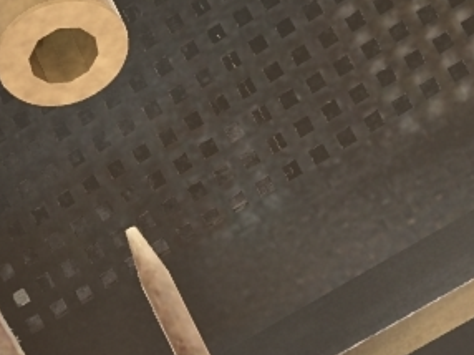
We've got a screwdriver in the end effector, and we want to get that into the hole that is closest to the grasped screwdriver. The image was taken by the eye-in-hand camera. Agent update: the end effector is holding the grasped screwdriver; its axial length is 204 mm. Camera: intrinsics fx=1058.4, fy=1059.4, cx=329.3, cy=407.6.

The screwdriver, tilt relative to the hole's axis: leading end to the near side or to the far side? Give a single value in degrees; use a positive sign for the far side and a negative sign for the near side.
-9
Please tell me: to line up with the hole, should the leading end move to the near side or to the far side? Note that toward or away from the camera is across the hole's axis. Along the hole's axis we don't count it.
Near side
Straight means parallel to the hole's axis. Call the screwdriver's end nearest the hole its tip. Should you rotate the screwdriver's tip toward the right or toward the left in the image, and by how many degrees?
Toward the right, 2°
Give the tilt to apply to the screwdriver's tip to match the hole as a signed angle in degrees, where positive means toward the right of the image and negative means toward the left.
+2°
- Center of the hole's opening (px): (64, 56)
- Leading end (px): (131, 230)
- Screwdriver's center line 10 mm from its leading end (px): (160, 291)
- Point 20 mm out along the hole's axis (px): (112, 162)
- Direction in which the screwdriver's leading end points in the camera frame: [-0.45, -0.87, 0.21]
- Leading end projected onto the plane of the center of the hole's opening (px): (71, 95)
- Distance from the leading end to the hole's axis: 7.8 mm
